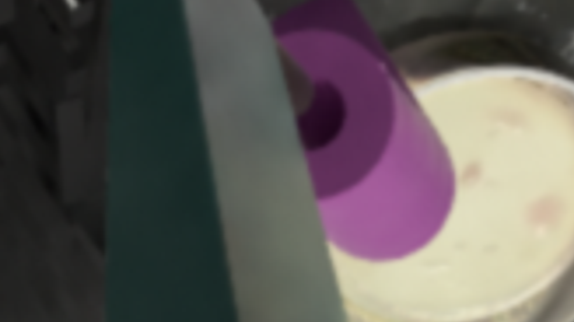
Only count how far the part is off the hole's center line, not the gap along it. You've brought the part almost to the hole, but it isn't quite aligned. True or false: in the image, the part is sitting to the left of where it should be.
False
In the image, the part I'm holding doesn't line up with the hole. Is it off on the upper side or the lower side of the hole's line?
lower
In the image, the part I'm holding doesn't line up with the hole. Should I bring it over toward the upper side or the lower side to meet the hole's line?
upper
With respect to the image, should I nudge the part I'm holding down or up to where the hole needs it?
up
